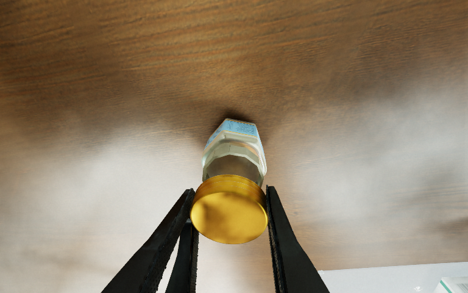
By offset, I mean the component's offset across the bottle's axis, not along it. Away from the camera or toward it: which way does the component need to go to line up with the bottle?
toward

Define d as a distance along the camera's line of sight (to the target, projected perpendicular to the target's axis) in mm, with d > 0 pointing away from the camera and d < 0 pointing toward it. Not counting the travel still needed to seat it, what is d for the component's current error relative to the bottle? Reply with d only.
11.6

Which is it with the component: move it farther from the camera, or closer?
Move it closer to the camera, 11.6 mm.
